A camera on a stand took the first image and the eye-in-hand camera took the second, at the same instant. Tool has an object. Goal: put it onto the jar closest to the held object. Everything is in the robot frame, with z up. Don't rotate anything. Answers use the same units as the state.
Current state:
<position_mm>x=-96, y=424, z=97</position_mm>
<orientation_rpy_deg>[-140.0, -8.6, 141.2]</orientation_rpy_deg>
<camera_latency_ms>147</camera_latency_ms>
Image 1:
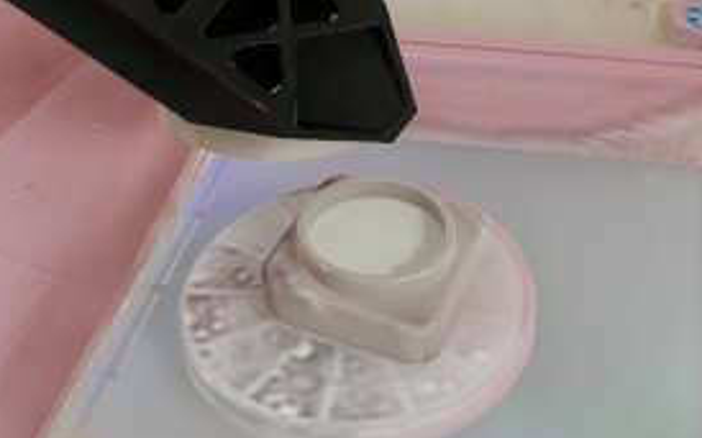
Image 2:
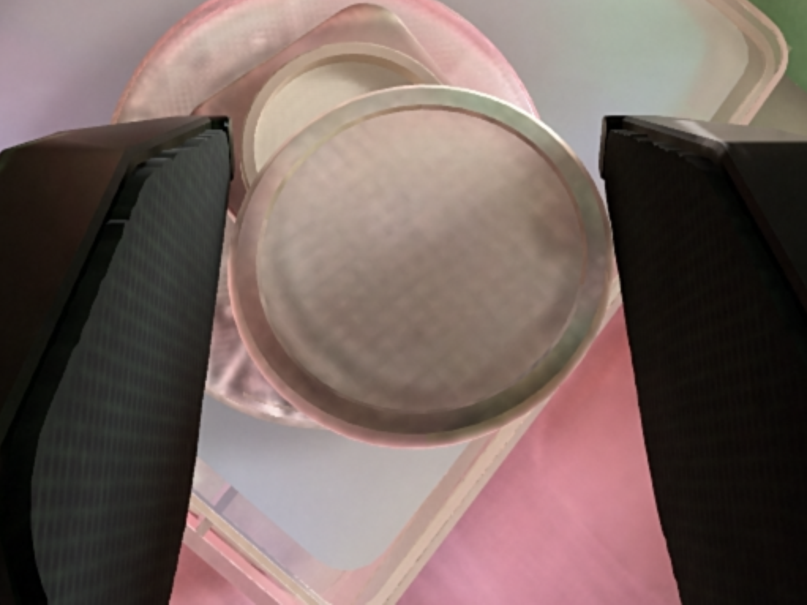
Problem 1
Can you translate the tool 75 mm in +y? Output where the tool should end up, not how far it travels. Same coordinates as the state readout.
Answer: x=-96, y=499, z=97
